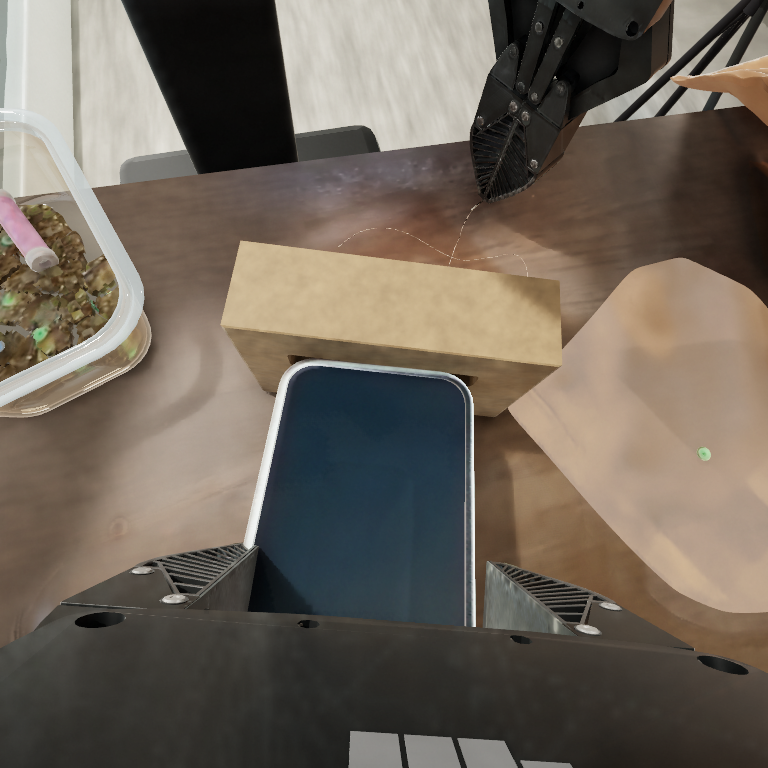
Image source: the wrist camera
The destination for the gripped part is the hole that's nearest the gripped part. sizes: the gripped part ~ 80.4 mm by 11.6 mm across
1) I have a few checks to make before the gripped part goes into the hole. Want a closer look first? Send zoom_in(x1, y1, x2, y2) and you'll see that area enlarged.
zoom_in(140, 230, 540, 630)
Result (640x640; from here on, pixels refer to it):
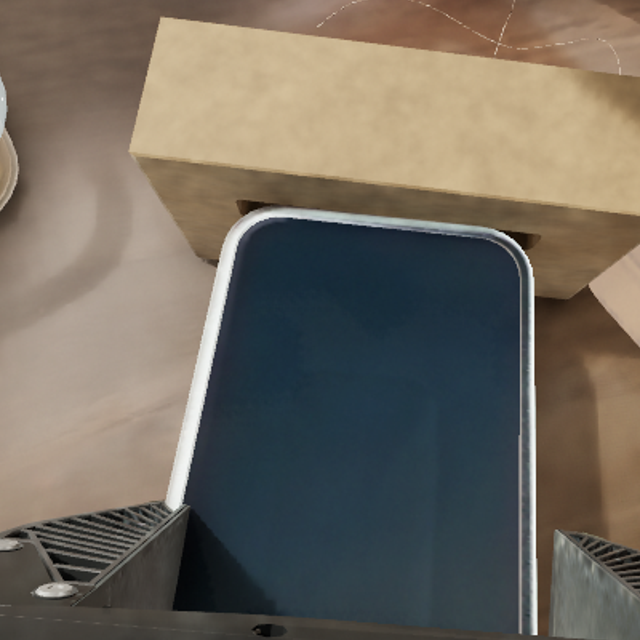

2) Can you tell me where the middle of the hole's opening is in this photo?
(388, 226)

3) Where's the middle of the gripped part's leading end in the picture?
(383, 223)

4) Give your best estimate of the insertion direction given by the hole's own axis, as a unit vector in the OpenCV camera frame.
[0.10, -0.94, 0.32]

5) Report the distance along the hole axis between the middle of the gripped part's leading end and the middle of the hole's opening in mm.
1.5 mm

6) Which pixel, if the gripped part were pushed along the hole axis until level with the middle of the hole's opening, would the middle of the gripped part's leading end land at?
(383, 218)

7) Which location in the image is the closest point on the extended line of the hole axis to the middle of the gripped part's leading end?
(388, 231)

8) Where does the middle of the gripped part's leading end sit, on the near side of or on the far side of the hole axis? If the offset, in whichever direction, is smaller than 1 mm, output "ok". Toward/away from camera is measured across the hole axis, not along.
near side

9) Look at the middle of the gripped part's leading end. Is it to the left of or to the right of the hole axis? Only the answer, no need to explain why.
left

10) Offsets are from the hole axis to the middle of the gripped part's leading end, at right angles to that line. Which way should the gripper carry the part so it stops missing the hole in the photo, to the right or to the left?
It should carry it to the right.

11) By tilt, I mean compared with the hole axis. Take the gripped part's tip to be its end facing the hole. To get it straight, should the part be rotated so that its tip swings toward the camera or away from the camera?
Toward the camera

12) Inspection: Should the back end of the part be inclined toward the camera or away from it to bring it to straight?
The back end should be inclined 9.3° away from the camera.
